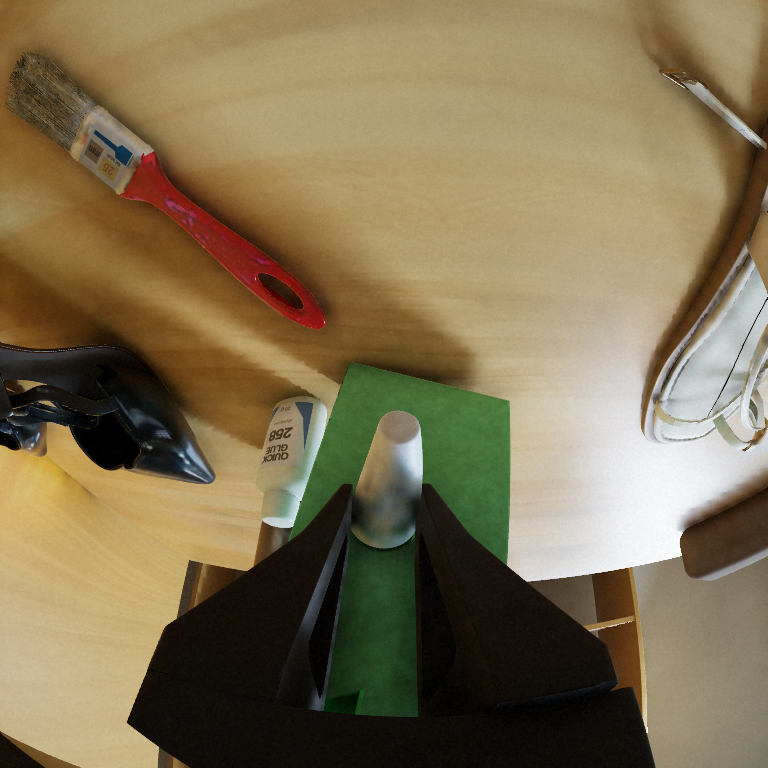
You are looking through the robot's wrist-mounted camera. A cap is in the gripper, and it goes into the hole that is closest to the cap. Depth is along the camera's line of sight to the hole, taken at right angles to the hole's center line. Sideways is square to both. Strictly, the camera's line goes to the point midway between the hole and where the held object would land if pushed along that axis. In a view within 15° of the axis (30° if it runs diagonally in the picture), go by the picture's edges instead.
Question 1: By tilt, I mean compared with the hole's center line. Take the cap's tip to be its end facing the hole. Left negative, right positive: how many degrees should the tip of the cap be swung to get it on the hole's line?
-4°
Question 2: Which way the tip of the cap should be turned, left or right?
It should be turned to the left.
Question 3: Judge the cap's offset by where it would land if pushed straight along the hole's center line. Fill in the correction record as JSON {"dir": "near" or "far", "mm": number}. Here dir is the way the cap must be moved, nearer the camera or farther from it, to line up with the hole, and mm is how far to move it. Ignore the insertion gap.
{"dir": "far", "mm": 5}
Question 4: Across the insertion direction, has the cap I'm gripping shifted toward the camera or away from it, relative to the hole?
It has shifted toward the camera.
